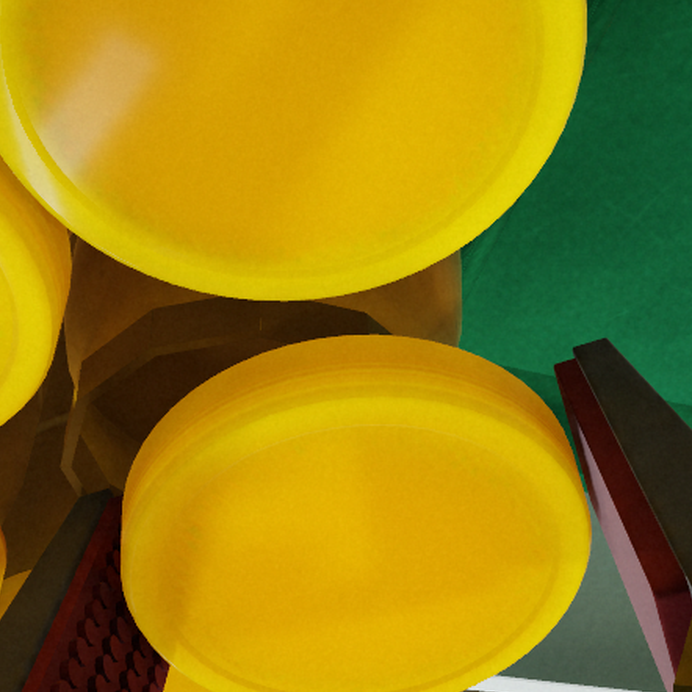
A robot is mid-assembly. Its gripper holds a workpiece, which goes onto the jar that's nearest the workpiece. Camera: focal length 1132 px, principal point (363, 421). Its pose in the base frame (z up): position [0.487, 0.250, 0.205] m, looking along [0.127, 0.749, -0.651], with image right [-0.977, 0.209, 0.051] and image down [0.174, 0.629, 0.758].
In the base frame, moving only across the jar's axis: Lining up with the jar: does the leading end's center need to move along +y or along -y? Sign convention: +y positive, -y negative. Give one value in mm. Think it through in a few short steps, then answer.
Move right ≈ -12.5 mm, along [-0.97, 0.24, 0.00]
Move farther from the camera ≈ 1.1 mm, along [0.24, 0.97, 0.00]
y: -12.5 × 0.24 + 1.1 × 0.97 = -1.9 mm
=> -1.9
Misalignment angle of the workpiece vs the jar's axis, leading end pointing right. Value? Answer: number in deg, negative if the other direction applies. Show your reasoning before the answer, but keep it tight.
Leading end at (353, 519)
10 mm back along its center line: (360, 576)
If it were straight, that would be at (356, 585)
The difference has a component of 3.5 px right
At about 8.08 px/mm, that's 3.5 / 8.08 = 0.4 mm
Its tail end leans asin(0.4 / 10) = 2° that way, so its leading end points left
=> -2
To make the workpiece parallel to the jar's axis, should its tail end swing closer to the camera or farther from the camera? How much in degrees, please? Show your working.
If it were straight, the workpiece would be seen about 54° from end-on
It's seen about 45° from end-on
Its tail end leans 54 - 45 = 9° closer to the camera, so its leading end points farther from the camera
=> Farther, 9°
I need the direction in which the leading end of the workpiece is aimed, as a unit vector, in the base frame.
[0.08, 0.15, -0.99]
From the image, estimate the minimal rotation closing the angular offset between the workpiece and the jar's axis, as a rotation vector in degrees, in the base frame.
[-9, 5, 0]
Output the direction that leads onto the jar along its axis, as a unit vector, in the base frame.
[0.00, 0.00, -1.00]
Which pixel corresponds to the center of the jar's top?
(257, 469)
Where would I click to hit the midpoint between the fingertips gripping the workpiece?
(361, 486)
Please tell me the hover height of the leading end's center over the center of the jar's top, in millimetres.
9.6 mm
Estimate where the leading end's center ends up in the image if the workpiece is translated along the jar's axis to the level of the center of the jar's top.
(349, 462)
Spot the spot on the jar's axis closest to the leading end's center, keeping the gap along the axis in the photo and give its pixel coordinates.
(257, 526)
